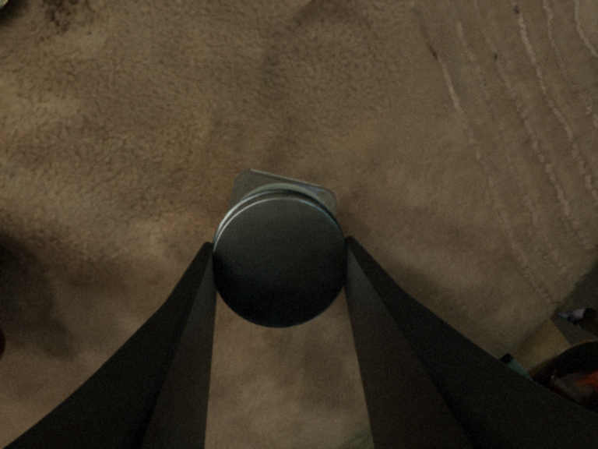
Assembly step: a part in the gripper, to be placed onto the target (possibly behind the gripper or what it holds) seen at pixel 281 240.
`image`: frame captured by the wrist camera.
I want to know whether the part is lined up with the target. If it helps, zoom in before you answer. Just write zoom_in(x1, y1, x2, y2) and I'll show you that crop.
zoom_in(170, 130, 410, 370)
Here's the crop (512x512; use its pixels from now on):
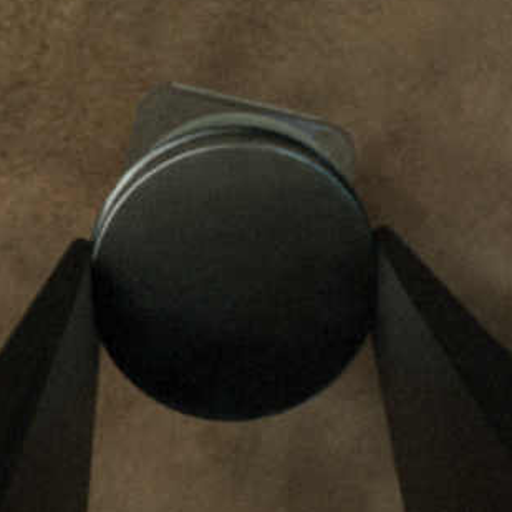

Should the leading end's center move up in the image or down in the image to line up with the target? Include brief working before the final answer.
Leading end at (233, 266), target at (238, 236)
Gap along the axis ≈ 4.7 mm
Pushed straight on, it lands at (231, 260)
Its miss has a component of 24.4 px down in the image
Scale that way ≈ 6.23 px/mm
Offset = 24.4 / 6.23 = 3.9 mm
Answer: Up

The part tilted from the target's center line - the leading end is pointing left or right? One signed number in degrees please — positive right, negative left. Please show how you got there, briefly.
Leading end at (233, 266)
10 mm back along its center line: (236, 286)
If it were straight, that would be at (237, 281)
The difference has a component of 1.7 px left
At about 7.0 px/mm, that's 1.7 / 7.0 = 0.2 mm
Its rear end leans asin(0.2 / 10) = 1° that way, so its leading end points right
Answer: 1

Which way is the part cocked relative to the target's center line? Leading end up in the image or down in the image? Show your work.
Leading end at (233, 266)
10 mm back along its center line: (236, 286)
If it were straight, that would be at (237, 281)
The difference has a component of 5.5 px down in the image
At about 6.88 px/mm, that's 5.5 / 6.88 = 0.8 mm
Its rear end leans asin(0.8 / 10) = 5° that way, so its leading end points up in the image
Answer: Up
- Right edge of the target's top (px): (359, 233)
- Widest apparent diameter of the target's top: 245 px
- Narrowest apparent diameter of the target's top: 238 px
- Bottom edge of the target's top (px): (239, 355)
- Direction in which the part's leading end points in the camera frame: [-0.08, -0.21, 0.97]
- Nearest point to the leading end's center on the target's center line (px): (240, 241)
